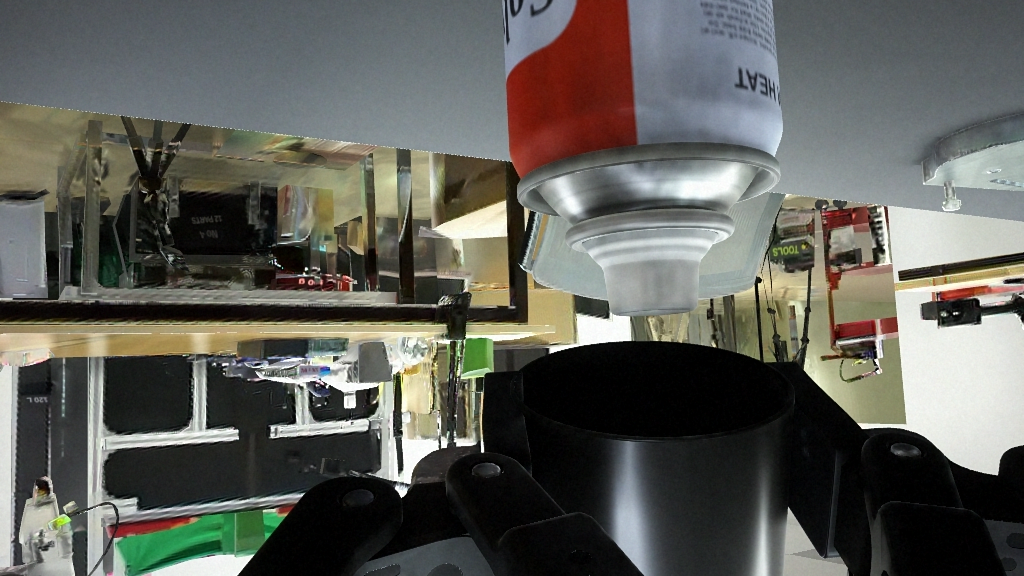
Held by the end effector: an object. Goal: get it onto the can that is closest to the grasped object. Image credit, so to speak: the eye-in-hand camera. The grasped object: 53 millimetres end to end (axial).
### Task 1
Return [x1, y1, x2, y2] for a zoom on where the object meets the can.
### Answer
[400, 156, 820, 576]
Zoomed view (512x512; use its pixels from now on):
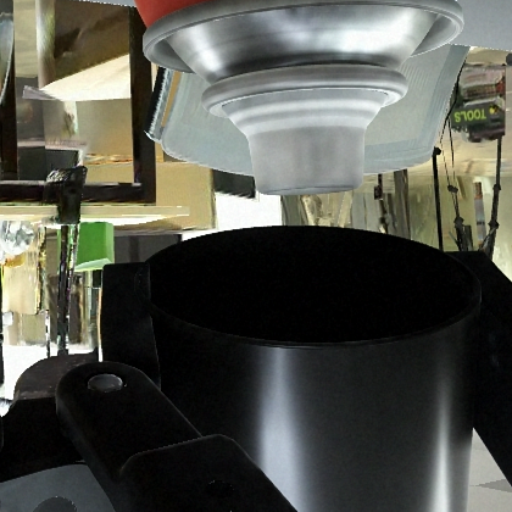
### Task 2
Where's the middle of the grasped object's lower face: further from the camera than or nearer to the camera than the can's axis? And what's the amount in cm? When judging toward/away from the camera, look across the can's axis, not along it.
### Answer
Can't tell exactly from this view: probably between 0.9 cm nearer and 0.2 cm further. I'd look again from closer, or from another side.
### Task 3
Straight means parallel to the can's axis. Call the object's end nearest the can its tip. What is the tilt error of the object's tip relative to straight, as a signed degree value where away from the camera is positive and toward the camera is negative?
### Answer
-20°
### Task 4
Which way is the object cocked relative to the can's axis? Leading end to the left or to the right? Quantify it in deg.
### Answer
Right, 4 degrees
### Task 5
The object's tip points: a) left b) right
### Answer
b
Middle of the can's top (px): (309, 191)
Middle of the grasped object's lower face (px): (302, 275)
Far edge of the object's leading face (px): (304, 224)
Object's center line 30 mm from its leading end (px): (302, 449)
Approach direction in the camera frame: [-0.05, -0.99, 0.11]
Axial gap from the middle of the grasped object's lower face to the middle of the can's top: 1.3 cm
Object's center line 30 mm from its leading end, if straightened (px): (315, 473)
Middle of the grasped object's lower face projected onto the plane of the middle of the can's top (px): (297, 191)
